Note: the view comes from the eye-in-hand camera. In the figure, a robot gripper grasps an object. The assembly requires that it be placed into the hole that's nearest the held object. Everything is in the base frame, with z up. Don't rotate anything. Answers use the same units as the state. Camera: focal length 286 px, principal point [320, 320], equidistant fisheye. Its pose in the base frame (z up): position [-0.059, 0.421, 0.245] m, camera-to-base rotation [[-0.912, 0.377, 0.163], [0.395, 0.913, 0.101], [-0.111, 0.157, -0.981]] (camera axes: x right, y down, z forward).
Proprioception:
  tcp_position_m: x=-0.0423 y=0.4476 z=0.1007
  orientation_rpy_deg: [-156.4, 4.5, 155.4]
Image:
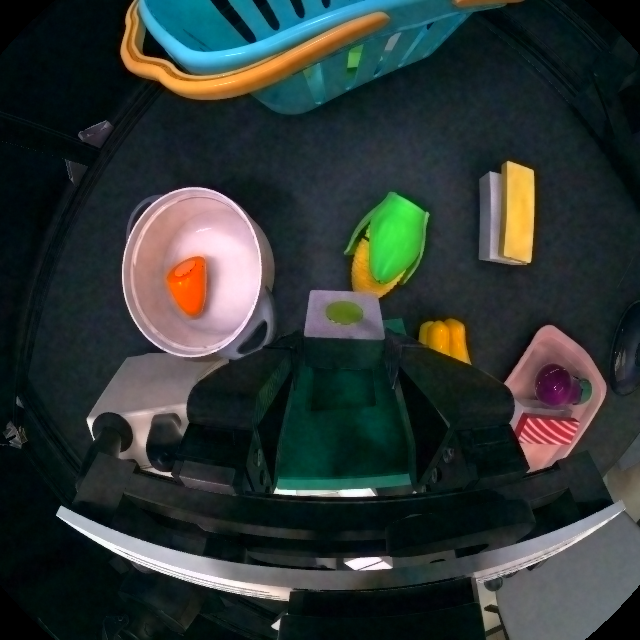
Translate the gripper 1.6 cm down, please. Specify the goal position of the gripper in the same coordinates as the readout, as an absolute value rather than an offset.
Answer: x=-0.0423 y=0.4476 z=0.0847
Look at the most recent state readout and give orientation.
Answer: [-156.4, 4.5, 155.4]
